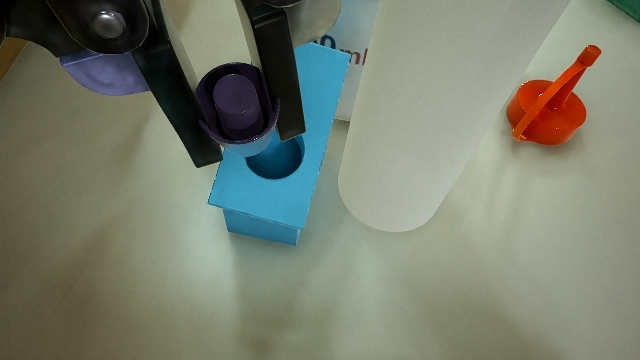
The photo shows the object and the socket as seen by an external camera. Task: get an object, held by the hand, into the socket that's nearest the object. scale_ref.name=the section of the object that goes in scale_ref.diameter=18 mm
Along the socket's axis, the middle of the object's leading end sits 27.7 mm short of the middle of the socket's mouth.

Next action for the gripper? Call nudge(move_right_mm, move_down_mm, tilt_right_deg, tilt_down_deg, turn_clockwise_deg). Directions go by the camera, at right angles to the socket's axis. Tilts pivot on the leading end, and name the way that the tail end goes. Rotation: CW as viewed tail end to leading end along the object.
nudge(7.6, -0.1, 0, 2, 0)
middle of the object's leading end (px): (245, 129)
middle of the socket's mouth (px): (273, 148)
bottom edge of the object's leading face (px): (244, 157)
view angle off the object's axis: 16°
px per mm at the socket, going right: 2.9
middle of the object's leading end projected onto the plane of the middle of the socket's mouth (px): (251, 148)
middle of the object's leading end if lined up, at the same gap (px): (273, 129)
